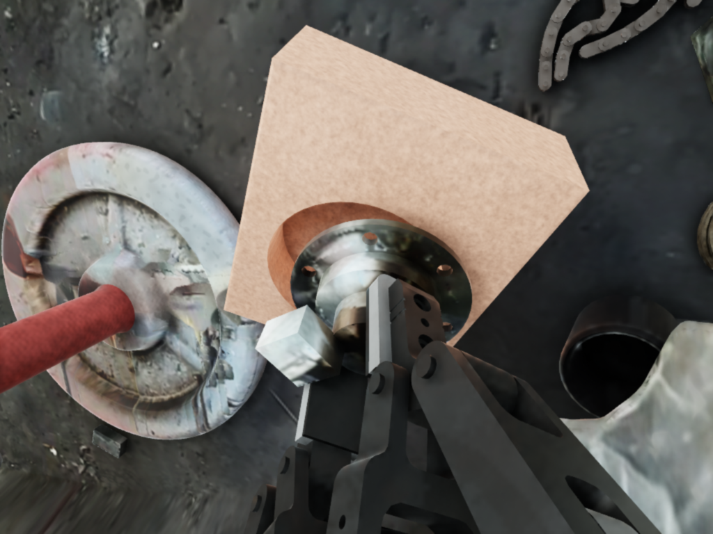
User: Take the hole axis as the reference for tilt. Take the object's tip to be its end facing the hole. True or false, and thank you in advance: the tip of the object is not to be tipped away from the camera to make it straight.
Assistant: True
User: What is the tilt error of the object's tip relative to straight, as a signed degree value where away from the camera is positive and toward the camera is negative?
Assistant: +2°
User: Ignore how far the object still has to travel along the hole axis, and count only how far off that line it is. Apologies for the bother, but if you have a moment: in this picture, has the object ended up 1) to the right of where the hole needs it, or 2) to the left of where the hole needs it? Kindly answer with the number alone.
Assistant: 1
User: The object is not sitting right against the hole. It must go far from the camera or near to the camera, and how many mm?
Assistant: Far from the camera, by 4.6 mm.
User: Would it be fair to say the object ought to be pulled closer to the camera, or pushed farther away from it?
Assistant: pushed
